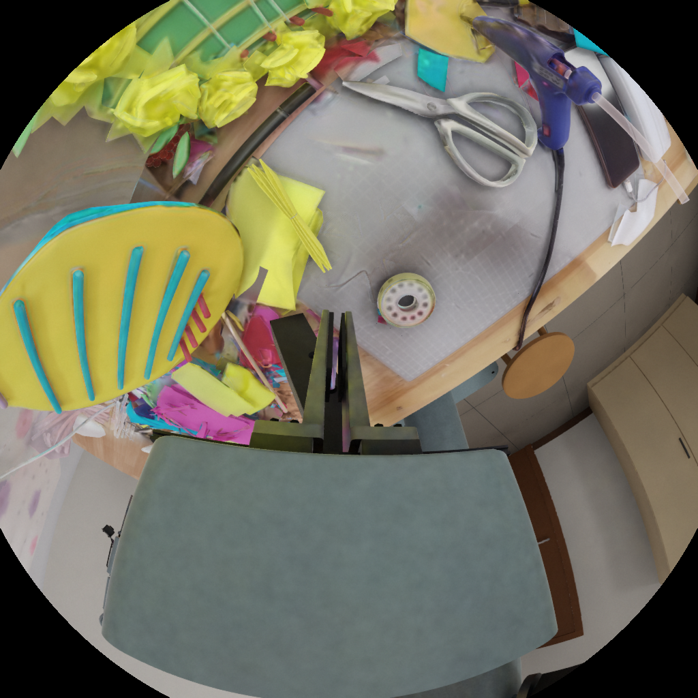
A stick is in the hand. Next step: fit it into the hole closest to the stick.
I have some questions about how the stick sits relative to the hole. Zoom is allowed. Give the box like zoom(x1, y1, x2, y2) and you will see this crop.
zoom(280, 320, 380, 420)
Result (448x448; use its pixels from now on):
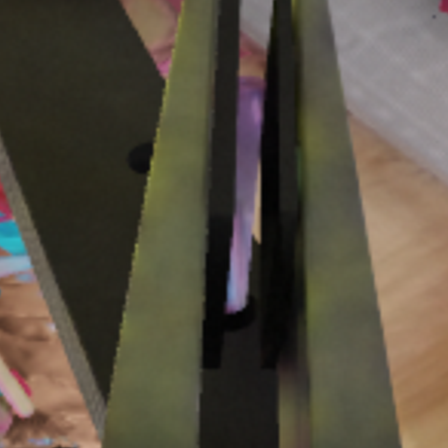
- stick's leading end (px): [228, 303]
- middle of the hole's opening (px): [231, 310]
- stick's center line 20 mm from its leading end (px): [236, 199]
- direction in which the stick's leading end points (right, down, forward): [-0.10, 0.89, 0.45]
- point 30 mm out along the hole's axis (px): [227, 180]
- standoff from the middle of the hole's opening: 3.4 mm
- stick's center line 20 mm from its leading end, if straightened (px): [225, 218]
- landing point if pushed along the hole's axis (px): [228, 317]

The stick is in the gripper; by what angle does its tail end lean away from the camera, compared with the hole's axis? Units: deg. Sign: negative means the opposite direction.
14

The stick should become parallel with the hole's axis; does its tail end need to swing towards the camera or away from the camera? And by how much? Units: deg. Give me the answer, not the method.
14 deg towards

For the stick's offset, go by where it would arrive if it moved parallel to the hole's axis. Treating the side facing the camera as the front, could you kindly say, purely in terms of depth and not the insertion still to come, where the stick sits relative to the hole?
In front of it

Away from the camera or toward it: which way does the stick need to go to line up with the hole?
away
